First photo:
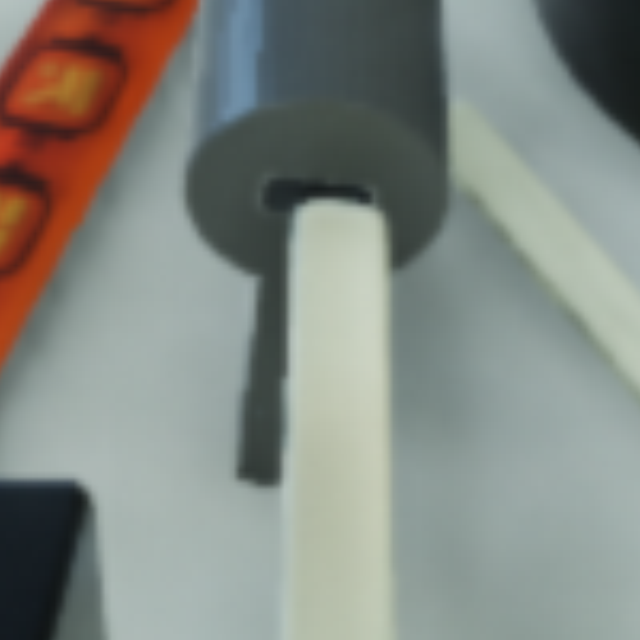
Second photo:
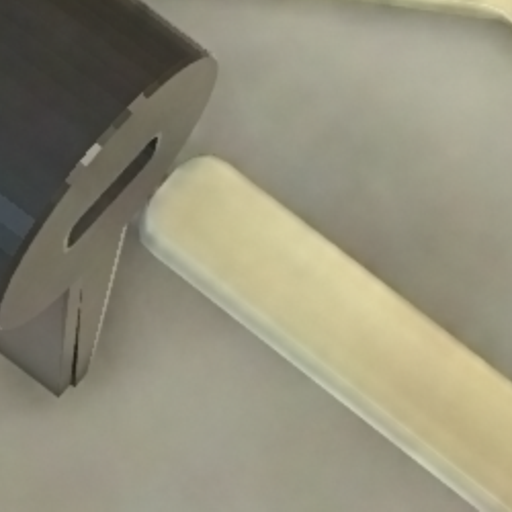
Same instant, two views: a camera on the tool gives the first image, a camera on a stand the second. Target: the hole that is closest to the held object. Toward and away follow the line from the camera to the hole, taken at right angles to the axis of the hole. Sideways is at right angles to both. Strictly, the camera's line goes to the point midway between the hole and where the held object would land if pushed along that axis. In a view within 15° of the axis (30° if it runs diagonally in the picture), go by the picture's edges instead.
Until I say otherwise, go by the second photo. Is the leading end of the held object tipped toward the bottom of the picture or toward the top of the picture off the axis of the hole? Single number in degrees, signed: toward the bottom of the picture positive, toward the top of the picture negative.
-1

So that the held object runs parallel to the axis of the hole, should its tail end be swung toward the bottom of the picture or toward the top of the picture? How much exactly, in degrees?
1° up

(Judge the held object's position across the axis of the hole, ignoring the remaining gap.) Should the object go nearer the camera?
No

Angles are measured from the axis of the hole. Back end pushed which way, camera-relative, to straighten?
Toward the camera.

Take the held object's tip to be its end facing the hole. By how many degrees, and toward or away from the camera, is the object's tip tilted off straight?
6 degrees, toward the camera.
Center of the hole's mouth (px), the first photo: (316, 199)
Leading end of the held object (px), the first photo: (339, 207)
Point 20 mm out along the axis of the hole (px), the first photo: (314, 352)
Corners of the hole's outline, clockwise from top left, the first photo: (266, 175), (373, 187), (366, 222), (260, 210)
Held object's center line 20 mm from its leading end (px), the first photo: (338, 377)
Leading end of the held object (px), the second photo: (162, 185)
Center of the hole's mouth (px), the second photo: (113, 191)
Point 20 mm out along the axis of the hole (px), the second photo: (307, 336)
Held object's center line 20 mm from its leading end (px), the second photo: (356, 336)
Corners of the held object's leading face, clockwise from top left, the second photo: (200, 138), (193, 154), (124, 233), (131, 219)
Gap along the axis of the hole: 3 mm
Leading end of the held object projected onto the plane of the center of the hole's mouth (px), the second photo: (131, 162)
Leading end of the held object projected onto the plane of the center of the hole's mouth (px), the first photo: (339, 184)

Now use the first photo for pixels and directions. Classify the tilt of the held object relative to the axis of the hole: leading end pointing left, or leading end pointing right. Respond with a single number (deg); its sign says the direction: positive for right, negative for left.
0
